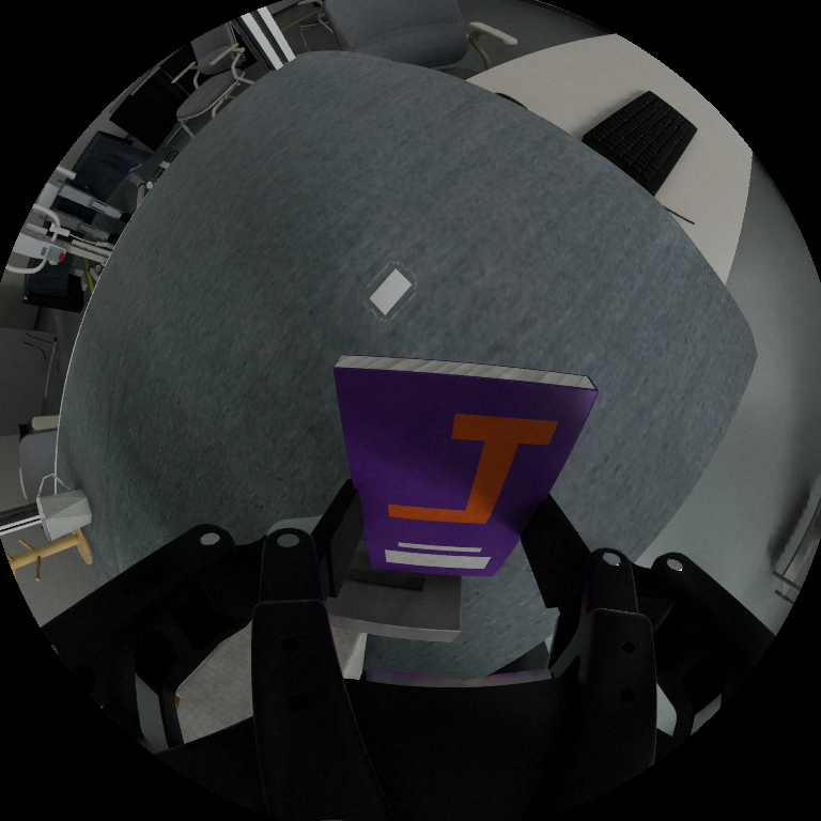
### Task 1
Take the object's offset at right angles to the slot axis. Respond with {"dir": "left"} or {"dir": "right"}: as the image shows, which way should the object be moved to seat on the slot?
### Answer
{"dir": "left"}
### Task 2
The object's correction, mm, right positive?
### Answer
-35.0 mm
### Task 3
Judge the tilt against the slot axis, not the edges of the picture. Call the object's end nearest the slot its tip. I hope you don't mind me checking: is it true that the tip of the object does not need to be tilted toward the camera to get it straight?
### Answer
No
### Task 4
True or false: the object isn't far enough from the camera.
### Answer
False
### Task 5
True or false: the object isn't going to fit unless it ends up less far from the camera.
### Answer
True
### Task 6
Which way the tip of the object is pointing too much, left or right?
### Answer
It points too much to the right.
